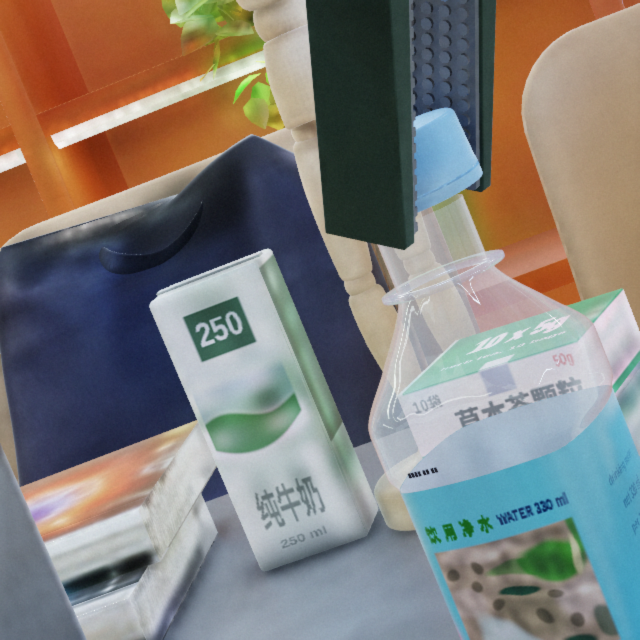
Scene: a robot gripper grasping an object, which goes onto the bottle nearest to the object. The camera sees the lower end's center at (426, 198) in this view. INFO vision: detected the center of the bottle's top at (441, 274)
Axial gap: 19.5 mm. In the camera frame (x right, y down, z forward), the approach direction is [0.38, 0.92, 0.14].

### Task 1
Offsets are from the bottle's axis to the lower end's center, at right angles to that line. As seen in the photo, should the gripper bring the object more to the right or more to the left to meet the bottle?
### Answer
It should bring it more to the left.

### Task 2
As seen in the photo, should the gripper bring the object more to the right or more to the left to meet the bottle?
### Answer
It should bring it more to the left.

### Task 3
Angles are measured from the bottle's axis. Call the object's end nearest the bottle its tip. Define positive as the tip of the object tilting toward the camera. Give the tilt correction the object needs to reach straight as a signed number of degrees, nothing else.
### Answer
3
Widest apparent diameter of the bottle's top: 132 px
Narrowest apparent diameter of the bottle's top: 19 px
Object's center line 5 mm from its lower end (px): (418, 180)
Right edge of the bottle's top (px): (503, 249)
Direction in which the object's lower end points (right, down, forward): [0.42, 0.89, 0.18]
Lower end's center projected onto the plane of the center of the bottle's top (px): (455, 268)
